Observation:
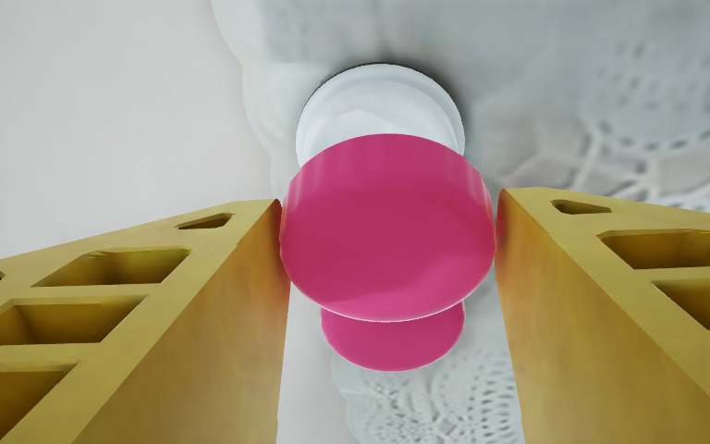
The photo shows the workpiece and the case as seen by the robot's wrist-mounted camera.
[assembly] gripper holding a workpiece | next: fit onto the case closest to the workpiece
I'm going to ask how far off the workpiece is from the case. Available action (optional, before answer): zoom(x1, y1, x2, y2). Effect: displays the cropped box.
zoom(170, 0, 610, 440)
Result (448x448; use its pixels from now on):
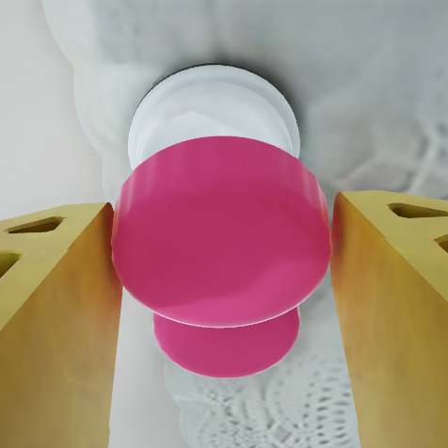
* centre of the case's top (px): [213, 167]
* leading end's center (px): [219, 219]
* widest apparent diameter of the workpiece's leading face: 212 px
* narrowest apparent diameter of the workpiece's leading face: 153 px
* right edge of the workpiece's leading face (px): [326, 216]
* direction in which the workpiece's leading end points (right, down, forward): [0.01, -0.70, 0.71]
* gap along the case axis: 22.1 mm
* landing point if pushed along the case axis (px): [216, 140]
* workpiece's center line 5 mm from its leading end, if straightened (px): [220, 242]
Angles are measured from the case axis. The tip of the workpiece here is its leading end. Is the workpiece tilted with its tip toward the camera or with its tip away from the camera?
It's tilted 8° with its tip toward the camera.
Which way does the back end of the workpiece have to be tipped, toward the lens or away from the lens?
Toward the lens
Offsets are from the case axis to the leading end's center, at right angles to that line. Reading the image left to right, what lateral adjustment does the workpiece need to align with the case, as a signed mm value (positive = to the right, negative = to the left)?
-0.6 mm
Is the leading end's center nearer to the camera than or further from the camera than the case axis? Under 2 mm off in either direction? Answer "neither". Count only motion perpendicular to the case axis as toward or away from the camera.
nearer
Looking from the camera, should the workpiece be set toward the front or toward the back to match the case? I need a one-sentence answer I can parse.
It should be set toward the back.
